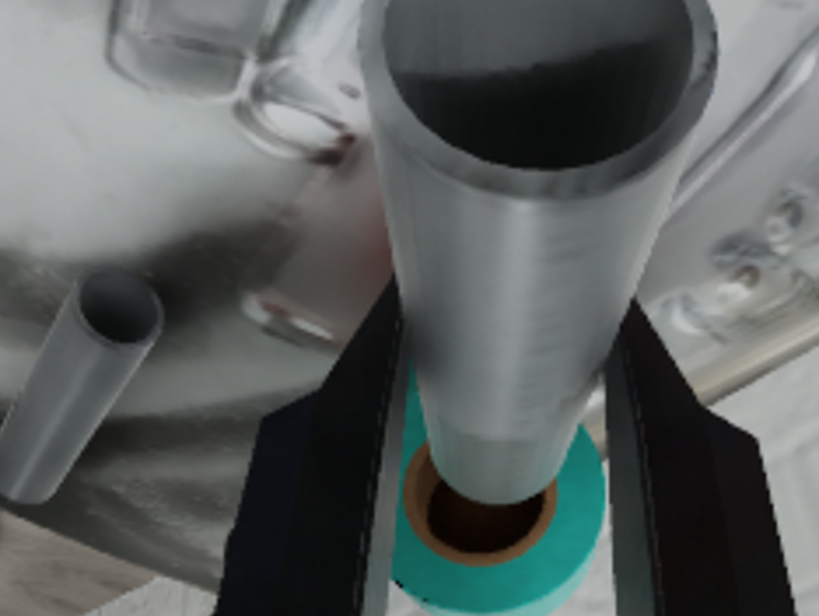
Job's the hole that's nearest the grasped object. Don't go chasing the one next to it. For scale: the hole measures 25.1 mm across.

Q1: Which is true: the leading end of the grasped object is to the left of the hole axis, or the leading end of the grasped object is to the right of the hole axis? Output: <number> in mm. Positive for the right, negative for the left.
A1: 4.4
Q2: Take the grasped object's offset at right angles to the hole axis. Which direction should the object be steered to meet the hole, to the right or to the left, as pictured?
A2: It should be steered to the left.
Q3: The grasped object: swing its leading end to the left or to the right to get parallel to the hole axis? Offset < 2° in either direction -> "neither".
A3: Right
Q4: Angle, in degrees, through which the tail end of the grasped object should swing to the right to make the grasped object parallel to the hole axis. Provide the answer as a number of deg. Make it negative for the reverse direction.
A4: -4
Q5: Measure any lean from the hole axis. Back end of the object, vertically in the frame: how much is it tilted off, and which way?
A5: 4°, down
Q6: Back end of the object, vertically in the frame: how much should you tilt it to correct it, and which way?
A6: 4°, up
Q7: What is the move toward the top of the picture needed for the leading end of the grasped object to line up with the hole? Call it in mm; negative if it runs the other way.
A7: -5.0
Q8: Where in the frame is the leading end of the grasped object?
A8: (498, 438)
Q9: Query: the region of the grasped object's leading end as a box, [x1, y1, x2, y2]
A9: [429, 373, 566, 505]
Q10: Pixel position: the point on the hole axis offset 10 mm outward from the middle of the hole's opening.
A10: (476, 479)
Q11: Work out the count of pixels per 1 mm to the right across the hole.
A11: 5.2
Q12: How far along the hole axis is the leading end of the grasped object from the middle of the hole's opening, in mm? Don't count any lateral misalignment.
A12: Can't tell exactly from nearly end-on: roughly 4 to 26 mm. A look from the side would help.
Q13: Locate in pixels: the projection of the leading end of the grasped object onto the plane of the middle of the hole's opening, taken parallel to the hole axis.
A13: (502, 467)
